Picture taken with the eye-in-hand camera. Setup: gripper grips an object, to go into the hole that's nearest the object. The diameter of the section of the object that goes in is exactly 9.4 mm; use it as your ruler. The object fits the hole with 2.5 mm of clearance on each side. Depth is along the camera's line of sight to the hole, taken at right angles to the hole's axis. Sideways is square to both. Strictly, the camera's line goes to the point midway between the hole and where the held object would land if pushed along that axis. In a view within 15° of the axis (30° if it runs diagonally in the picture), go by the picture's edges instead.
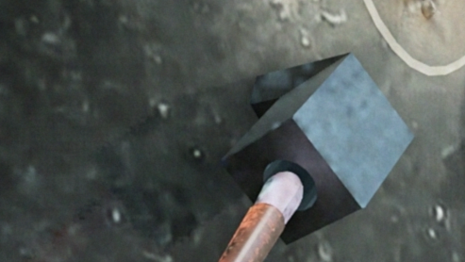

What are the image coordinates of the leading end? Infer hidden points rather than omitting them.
[291, 178]

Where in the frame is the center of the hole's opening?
[289, 185]

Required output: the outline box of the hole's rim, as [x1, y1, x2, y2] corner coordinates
[263, 159, 317, 210]

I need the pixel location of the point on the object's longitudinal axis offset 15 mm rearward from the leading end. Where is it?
[268, 215]

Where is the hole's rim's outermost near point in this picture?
[304, 168]

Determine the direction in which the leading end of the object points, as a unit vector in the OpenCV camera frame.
[0.39, -0.60, 0.70]

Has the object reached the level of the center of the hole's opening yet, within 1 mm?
yes

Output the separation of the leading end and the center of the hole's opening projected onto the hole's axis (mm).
0.8 mm

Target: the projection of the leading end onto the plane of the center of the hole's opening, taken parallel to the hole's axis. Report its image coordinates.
[293, 176]

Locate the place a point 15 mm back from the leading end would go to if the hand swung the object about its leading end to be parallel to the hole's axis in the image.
[264, 211]

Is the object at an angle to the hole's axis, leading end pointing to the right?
no

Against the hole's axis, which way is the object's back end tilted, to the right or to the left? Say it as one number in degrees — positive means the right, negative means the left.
+6

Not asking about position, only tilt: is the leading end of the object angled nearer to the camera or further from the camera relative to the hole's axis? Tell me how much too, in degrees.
nearer, 1°

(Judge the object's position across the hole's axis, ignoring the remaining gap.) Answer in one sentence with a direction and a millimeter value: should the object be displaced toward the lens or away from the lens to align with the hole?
It should be displaced 3.1 mm away from the lens.

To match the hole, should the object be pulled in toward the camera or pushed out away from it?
Pushed out

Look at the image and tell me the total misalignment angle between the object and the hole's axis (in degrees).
6°
